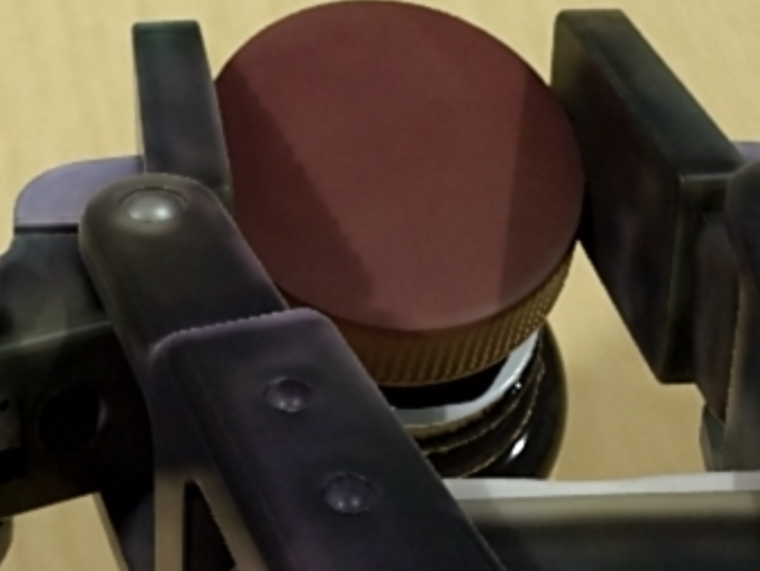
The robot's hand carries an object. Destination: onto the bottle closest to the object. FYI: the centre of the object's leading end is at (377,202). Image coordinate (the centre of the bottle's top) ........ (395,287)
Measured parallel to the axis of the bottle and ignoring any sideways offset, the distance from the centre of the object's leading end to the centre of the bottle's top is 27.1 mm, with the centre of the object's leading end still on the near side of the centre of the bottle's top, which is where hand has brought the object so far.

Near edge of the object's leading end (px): (360,383)
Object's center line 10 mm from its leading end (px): (388,153)
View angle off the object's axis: 31°
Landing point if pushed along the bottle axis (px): (368,324)
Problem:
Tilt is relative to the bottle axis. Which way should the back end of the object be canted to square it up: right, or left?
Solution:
It should be canted left.
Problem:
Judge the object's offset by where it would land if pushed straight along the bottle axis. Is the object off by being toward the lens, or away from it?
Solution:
Toward the lens, 5.5 mm.
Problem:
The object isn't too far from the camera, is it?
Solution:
No, it isn't.
